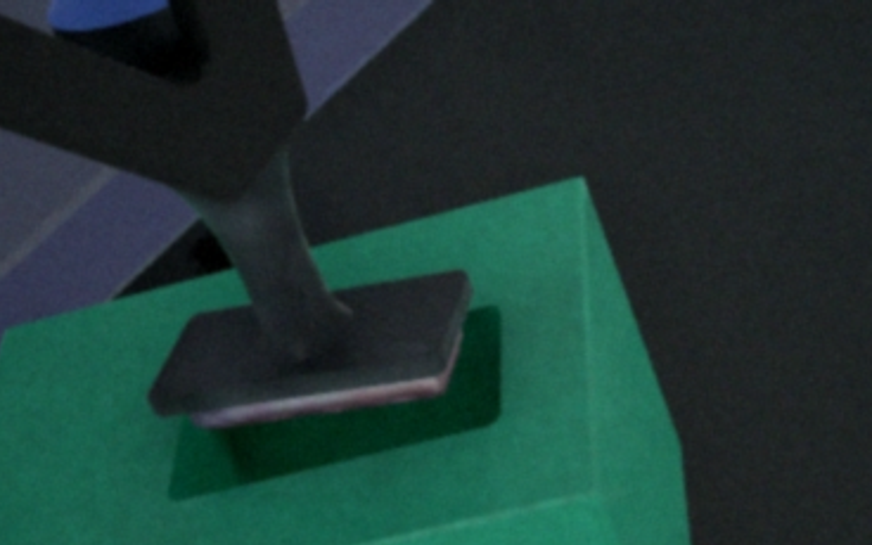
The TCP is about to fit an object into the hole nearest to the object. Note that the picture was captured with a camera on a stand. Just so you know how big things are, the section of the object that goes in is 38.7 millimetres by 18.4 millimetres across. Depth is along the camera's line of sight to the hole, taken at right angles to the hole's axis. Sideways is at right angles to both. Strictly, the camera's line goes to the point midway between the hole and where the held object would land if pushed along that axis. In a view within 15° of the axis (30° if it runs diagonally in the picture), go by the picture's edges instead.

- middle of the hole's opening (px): x=336, y=401
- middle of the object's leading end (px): x=331, y=387
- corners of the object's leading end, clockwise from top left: x=225, y=376, x=467, y=338, x=445, y=400, x=195, y=436
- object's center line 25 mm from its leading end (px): x=254, y=219
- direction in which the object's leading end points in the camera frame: [0.30, 0.79, 0.54]
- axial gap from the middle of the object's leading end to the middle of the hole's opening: 2.3 mm
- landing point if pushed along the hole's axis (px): x=337, y=400
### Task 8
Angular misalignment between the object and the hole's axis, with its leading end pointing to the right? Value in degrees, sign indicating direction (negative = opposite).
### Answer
-2.4
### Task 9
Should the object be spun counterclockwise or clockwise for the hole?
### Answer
Counterclockwise
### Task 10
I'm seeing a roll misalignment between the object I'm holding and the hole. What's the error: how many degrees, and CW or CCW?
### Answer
9.5° CW
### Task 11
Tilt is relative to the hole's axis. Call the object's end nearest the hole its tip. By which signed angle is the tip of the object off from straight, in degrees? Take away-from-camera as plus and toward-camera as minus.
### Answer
-6.0°
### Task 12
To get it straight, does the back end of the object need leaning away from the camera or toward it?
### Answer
Toward the camera
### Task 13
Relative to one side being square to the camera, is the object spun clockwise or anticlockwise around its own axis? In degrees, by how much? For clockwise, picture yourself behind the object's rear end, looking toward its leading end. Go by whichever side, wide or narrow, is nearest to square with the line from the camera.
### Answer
29.1° clockwise
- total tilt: 6.4°
